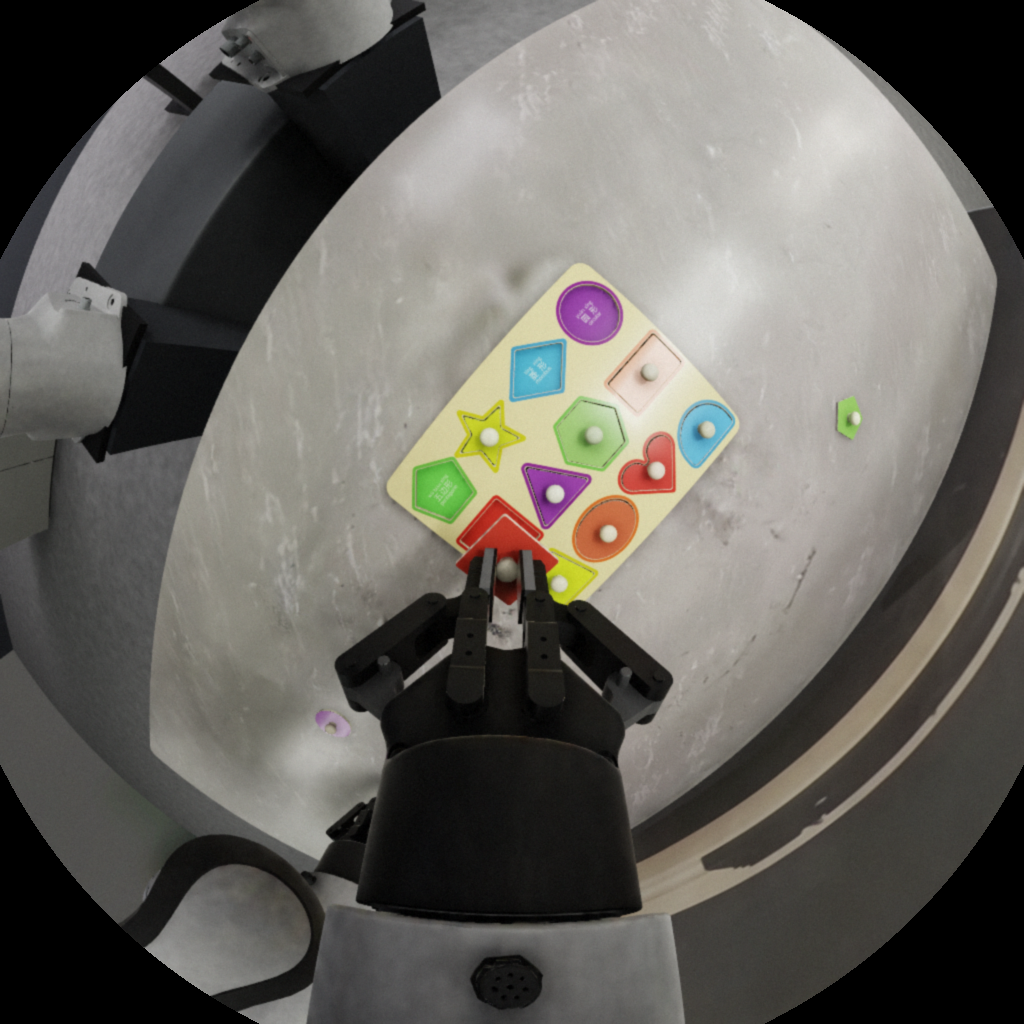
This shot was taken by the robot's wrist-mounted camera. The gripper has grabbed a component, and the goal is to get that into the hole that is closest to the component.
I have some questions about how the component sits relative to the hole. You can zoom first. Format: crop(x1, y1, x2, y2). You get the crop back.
crop(400, 430, 630, 660)
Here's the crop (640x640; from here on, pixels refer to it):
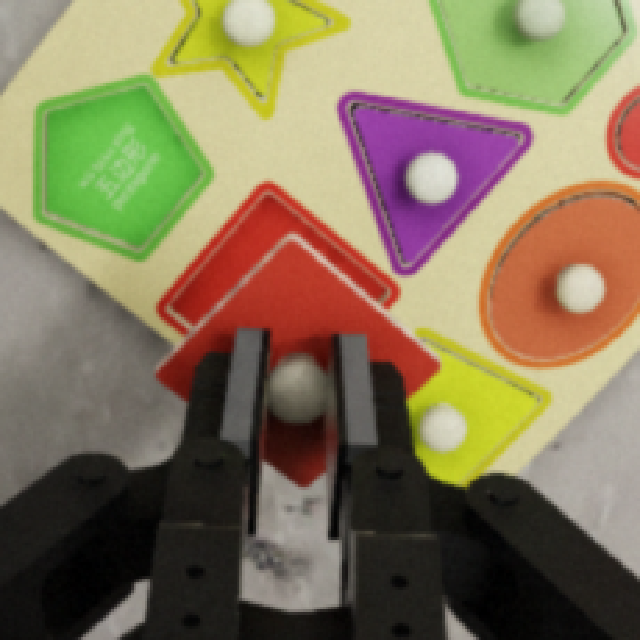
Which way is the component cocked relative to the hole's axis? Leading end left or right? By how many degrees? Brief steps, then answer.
Leading end at (298, 364)
10 mm back along its center line: (297, 389)
If it were straight, that would be at (298, 383)
The difference has a component of 0.5 px left
At about 5.1 px/mm, that's 0.5 / 5.1 = 0.1 mm
Its back end leans asin(0.1 / 10) = 1° that way, so its leading end points right
Answer: 1° right
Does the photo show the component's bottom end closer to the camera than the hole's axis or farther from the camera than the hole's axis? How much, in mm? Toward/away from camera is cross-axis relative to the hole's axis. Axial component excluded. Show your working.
Leading end at (298, 364), hole at (277, 300)
Gap along the axis ≈ 71.3 mm
Pushed straight in, it lands at (297, 260)
Its miss has a component of 41.0 px closer to the camera
Scale that way ≈ 3.55 px/mm
Offset = 41.0 / 3.55 = 11.5 mm
Answer: 11.5 mm closer
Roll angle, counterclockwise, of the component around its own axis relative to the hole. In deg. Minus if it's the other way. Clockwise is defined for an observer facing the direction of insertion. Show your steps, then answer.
Across its leading end, its midline runs from (219, 301) to (371, 422)
Matched to the hole, that would run from (216, 304) to (374, 420)
So it's rolled about 2° clockwise
Answer: -2
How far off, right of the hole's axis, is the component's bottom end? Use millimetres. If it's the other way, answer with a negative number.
5.0
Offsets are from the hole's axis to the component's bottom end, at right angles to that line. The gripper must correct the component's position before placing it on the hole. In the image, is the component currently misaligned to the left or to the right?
To the right
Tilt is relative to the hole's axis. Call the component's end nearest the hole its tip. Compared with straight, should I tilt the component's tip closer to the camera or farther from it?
Farther from the camera.
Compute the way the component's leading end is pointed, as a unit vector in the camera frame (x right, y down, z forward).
[0.00, -0.39, 0.92]
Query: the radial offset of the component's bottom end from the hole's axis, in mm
12.6
